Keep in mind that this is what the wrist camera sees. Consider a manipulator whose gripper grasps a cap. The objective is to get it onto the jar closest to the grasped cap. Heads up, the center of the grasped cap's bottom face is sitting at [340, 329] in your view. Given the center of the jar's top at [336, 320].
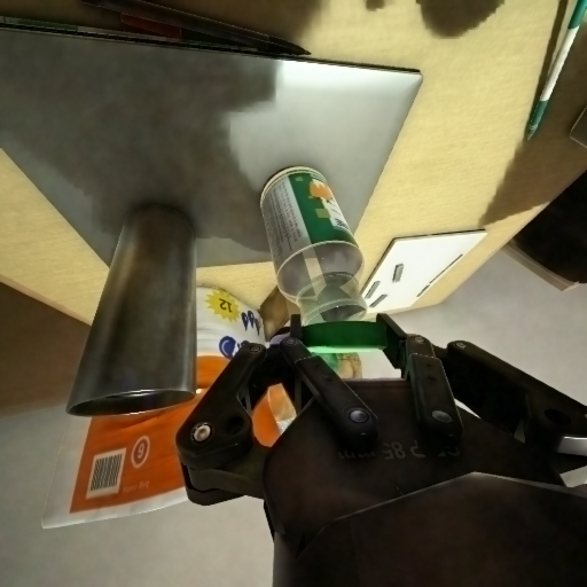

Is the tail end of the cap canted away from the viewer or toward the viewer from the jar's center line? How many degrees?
Away, 9°
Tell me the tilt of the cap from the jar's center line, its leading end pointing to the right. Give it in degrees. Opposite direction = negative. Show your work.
Leading end at [340, 329]
10 mm back along its center line: [341, 344]
If it were straight, that would be at [345, 343]
The difference has a component of 3.7 px to the left
At about 1.48 px/mm, that's 3.7 / 1.48 = 2.5 mm
Its tail end leans asin(2.5 / 10) = 14° that way, so its leading end points to the right
Answer: 14
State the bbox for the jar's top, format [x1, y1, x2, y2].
[304, 304, 367, 334]
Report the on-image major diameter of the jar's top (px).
65 px
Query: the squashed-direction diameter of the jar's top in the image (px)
24 px
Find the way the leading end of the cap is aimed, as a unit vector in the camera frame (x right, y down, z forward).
[-0.01, -0.95, 0.32]
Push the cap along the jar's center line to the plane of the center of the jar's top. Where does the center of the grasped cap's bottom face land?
[334, 311]
